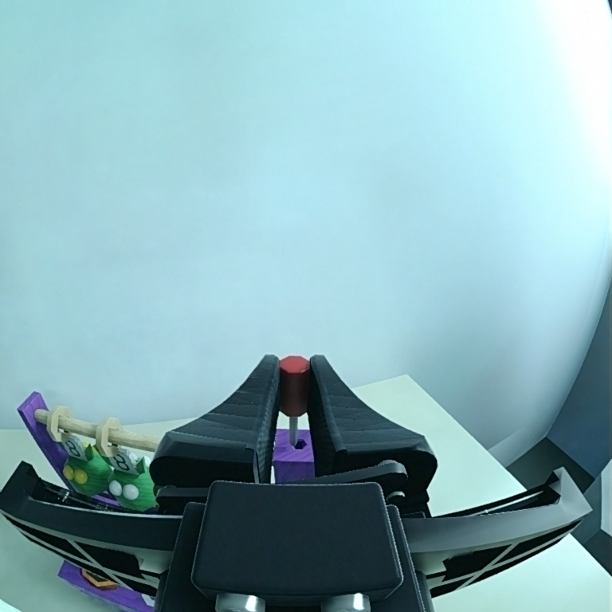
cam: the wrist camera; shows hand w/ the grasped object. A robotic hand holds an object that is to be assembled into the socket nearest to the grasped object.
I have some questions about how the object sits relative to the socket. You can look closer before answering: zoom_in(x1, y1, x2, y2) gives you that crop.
zoom_in(230, 380, 330, 480)
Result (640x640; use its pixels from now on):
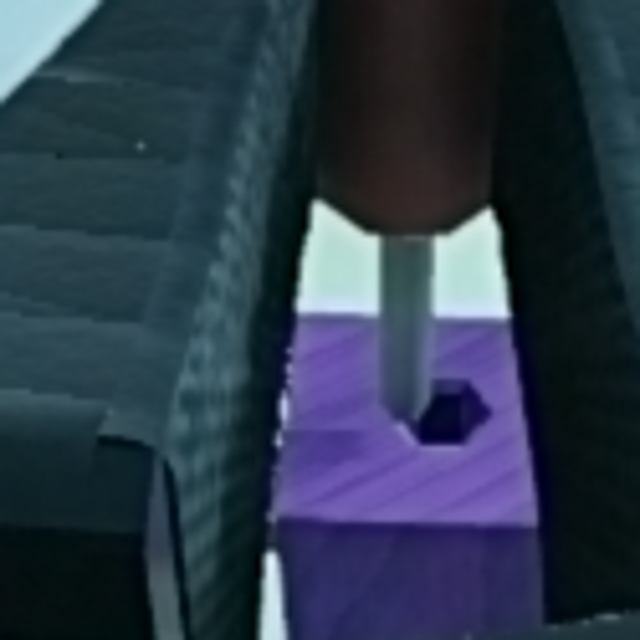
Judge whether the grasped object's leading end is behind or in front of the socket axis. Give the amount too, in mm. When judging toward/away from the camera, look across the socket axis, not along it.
In front, 3 mm
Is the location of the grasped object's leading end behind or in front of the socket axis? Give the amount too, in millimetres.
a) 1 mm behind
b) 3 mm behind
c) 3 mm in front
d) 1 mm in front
c
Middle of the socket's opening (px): (439, 412)
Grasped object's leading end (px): (403, 416)
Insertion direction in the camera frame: [-0.02, 0.92, 0.39]
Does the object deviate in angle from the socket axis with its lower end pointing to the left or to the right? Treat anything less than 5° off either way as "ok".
ok
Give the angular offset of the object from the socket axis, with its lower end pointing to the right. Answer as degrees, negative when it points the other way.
-1
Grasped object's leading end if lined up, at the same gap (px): (439, 389)
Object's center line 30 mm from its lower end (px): (408, 116)
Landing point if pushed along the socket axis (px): (403, 439)
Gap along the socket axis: 3 mm
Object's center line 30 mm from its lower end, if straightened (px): (400, 120)
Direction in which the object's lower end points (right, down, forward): [-0.04, 0.93, 0.37]
